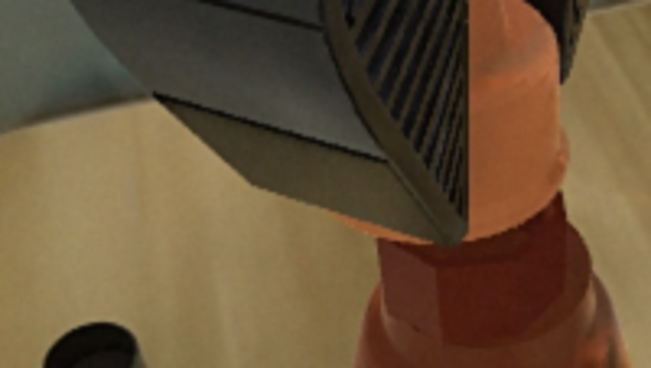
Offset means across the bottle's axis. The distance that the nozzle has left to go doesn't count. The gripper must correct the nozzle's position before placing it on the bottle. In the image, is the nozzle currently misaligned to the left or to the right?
To the left
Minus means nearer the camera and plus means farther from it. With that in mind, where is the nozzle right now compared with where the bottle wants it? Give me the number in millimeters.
+1.6 mm
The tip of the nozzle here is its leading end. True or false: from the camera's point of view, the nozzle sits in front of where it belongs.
False
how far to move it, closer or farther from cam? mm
closer, 1.6 mm
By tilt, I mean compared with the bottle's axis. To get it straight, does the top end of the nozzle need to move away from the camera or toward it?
Toward
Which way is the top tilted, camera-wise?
Away from the camera.
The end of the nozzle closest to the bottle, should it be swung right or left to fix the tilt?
It should be swung right.
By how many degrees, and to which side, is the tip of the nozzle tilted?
3° to the left
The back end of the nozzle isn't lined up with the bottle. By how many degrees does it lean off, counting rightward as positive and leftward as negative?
+3°
